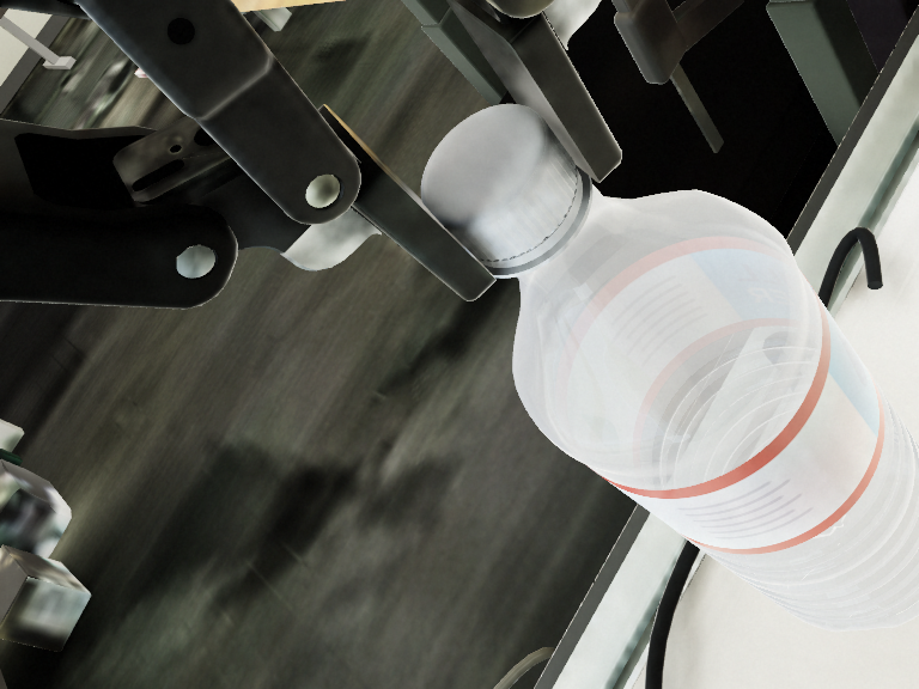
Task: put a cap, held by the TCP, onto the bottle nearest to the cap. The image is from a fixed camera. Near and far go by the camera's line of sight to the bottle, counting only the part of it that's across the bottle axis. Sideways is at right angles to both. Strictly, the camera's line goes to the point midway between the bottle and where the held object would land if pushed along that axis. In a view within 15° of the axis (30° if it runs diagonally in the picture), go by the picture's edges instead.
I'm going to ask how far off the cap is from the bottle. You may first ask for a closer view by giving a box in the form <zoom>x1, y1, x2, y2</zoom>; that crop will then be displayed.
<zoom>420, 60, 690, 330</zoom>
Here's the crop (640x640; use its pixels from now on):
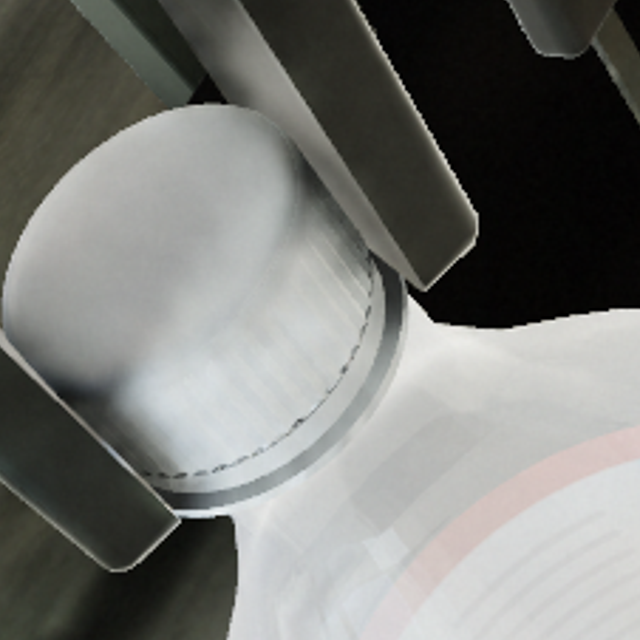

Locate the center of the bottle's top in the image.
(343, 433)

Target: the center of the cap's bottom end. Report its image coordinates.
(248, 365)

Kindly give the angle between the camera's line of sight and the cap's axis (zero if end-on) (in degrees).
46°

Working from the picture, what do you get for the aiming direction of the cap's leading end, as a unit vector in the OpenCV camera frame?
[0.53, 0.43, 0.73]

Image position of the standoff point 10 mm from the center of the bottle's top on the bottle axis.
(276, 364)

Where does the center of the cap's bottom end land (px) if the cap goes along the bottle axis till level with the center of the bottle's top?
(331, 449)

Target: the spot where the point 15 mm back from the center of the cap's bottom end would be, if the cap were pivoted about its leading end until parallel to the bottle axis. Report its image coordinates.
(133, 249)

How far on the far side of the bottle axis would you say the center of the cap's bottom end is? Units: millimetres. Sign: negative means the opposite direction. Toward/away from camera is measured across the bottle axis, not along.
-0.3

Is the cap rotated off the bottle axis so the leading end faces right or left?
left

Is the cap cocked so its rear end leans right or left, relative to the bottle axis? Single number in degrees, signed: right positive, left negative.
3

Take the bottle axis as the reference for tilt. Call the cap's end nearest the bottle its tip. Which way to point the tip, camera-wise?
Toward the camera.

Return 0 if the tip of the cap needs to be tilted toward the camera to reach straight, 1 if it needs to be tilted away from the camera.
0

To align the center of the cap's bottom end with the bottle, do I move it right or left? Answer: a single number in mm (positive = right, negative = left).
1.6

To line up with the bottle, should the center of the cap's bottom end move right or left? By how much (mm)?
right, 1.6 mm
